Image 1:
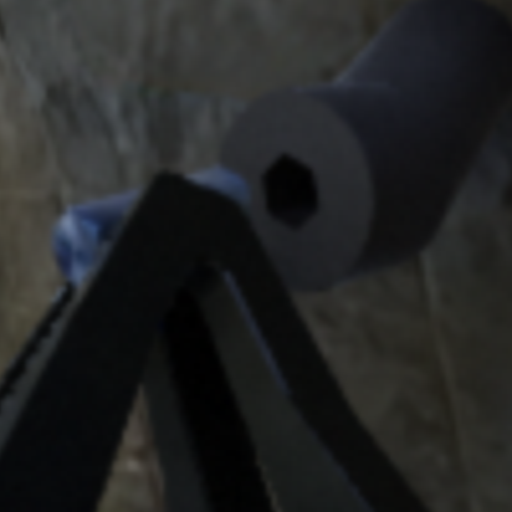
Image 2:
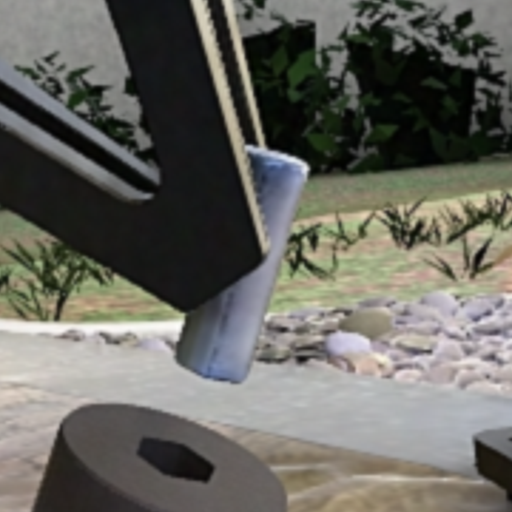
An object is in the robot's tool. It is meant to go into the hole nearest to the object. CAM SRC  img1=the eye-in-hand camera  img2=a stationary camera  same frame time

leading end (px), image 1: [228, 201]
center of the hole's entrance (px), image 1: [290, 192]
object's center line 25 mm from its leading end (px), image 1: [102, 242]
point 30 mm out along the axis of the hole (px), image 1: [149, 222]
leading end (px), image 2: [210, 369]
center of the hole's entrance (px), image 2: [174, 459]
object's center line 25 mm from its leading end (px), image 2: [261, 190]
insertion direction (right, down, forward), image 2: [-0.29, 0.92, 0.25]
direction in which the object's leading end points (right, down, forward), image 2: [-0.24, 0.95, 0.21]
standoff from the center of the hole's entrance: 14.0 mm
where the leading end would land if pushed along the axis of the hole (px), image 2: [177, 461]
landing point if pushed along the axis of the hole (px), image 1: [289, 188]
